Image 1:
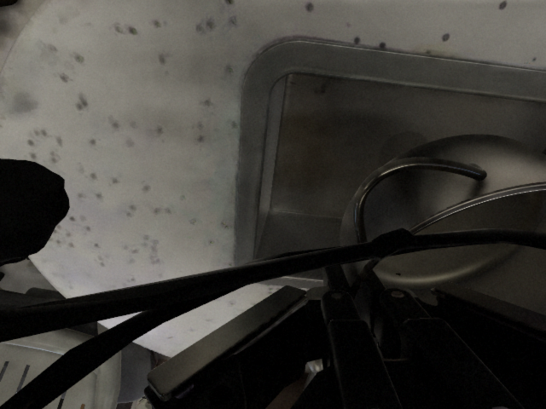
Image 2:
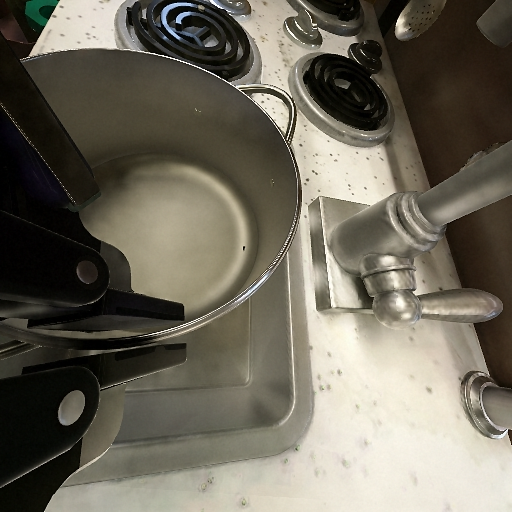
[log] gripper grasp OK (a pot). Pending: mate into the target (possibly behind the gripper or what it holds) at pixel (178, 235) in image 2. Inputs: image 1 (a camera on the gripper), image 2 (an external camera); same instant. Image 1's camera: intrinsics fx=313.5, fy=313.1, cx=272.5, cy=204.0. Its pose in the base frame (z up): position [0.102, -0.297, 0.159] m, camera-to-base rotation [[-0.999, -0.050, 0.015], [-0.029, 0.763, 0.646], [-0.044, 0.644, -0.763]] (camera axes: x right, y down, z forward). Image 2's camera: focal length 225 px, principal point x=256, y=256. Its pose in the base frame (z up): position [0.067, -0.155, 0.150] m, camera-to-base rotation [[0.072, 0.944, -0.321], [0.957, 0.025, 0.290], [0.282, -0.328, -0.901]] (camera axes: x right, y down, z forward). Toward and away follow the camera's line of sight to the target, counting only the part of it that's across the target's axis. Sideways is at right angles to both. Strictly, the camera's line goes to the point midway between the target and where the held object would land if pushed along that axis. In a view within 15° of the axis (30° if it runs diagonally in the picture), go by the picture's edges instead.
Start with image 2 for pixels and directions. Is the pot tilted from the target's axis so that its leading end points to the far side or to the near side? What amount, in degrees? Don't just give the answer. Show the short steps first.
If it were straight, the pot would be seen about 25° from end-on
It's seen about 28° from end-on
Its rear end leans 28 - 25 = 3° to the far side, so its leading end points to the near side
=> near side, 3°

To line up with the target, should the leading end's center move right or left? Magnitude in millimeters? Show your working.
Leading end at x=164, y=234, target at x=178, y=235
Gap along the axis ≈ 10.0 mm
Pushed straight in, it lands at x=165, y=240
Its miss has a component of 13.4 px left
Scale that way ≈ 1.6 px/mm
Offset = 13.4 / 1.6 = 8.4 mm
=> right, 8.4 mm

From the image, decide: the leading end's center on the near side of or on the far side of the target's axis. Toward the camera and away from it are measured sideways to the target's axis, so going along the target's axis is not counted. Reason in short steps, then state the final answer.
Image 2: leading end at x=164, y=234, target at x=178, y=235
Image 1: leading end at x=434, y=218, target at x=431, y=217
Let g be the gap along the axis, d the offset away from image 2's camera, and s the offset to the right in image 2
s ≈ -8.3 mm
In image 2 it looks 1.2 mm out along the axis: 0.41 g + 0.91 d + 0.06 s = 1.2
In image 1 it looks 1.5 mm out along the axis: 0.74 g + 0.31 d + 0.6 s = 1.5
Solving: g = 9.8 mm, d = -2.6 mm
=> near side

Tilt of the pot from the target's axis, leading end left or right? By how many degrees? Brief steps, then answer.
Leading end at x=164, y=234
50 mm back along its center line: x=145, y=180
If it were straight, that would be at x=153, y=184
The difference has a component of 8.0 px left
At about 2.63 px/mm, that's 8.0 / 2.63 = 3.0 mm
Its rear end leans asin(3.0 / 50) = 3° that way, so its leading end points right
=> right, 3°
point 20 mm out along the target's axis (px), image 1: x=442, y=239
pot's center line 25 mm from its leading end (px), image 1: x=453, y=246
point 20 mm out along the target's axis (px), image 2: x=177, y=222
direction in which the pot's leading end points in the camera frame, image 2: [-0.21, 0.37, 0.91]
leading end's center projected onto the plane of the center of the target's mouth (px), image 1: x=429, y=207
